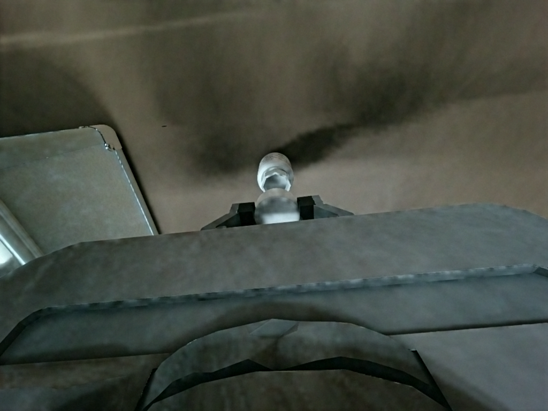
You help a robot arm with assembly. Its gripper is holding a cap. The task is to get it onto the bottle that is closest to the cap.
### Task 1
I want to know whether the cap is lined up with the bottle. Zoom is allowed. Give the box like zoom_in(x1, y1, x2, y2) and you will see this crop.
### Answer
zoom_in(230, 150, 330, 250)
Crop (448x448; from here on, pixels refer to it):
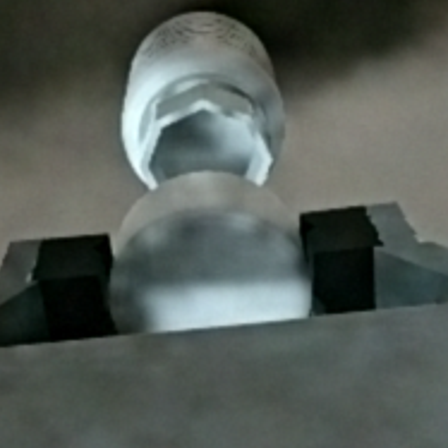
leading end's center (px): x=209, y=258
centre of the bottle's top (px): x=205, y=163
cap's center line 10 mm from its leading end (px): x=209, y=288
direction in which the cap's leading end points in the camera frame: [0.00, -0.44, 0.90]
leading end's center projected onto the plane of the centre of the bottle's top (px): x=205, y=184

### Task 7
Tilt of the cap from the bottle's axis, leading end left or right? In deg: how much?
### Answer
right, 0.6°

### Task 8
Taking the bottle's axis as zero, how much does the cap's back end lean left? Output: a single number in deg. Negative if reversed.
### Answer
0.6

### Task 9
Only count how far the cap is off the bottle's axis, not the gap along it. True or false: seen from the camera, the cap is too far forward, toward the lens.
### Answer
False

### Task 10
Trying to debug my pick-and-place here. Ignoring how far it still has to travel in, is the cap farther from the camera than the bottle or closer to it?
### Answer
Farther
